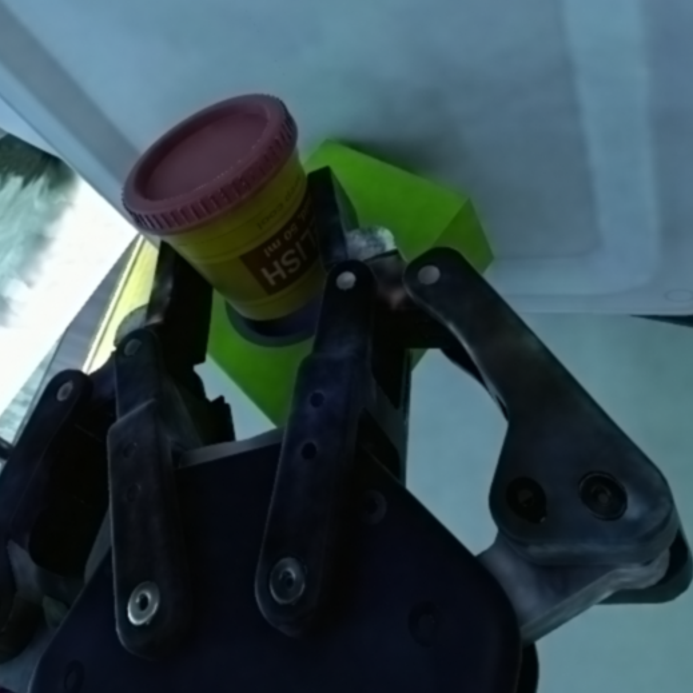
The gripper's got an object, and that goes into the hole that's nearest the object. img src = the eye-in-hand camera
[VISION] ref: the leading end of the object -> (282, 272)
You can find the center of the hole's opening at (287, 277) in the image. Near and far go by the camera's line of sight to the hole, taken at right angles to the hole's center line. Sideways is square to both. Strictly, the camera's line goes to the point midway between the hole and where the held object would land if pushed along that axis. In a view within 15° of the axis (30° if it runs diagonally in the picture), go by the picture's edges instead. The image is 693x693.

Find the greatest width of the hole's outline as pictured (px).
125 px

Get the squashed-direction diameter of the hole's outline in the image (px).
96 px

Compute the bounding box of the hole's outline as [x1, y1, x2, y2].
[233, 225, 345, 336]

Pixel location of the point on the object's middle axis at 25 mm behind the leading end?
(244, 214)

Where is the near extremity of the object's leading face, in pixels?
(309, 302)

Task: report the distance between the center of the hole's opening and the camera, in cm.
20.8 cm

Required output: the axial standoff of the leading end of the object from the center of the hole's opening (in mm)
16.8 mm

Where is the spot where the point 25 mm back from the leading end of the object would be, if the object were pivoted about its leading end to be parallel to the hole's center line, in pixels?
(244, 227)

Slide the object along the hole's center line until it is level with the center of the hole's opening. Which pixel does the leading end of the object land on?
(304, 298)

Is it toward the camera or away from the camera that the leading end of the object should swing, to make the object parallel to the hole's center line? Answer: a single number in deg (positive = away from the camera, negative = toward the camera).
+11

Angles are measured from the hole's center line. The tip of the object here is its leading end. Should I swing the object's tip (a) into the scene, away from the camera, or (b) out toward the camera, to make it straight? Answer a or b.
a

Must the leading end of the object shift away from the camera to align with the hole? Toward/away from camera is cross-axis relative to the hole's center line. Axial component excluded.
Yes
